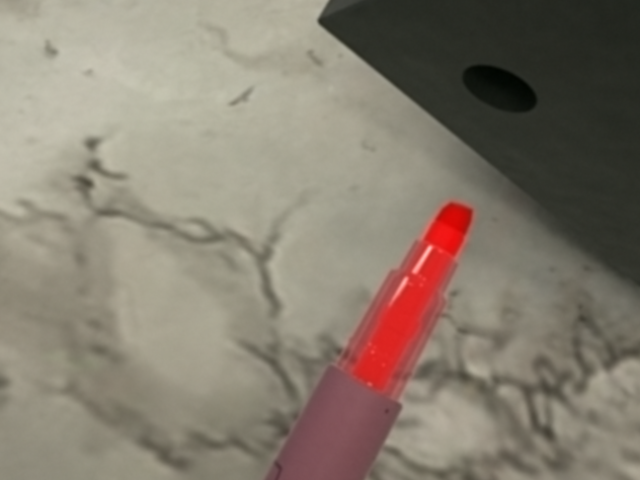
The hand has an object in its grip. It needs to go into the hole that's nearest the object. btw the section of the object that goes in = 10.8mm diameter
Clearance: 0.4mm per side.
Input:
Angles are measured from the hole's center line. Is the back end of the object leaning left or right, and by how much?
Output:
Left, 4.9°

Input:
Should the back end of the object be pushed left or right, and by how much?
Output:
Right, 4.9°

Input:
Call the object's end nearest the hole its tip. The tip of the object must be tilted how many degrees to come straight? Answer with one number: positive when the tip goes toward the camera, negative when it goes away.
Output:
-10.3°

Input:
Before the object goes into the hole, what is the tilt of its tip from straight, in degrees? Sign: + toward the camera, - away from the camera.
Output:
+10.3°

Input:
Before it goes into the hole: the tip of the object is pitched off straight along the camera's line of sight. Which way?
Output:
Toward the lens

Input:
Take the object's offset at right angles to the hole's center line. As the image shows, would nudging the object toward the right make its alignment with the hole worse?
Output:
Yes

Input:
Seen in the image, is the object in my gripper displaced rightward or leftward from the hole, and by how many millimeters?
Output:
Rightward, 1.8 mm
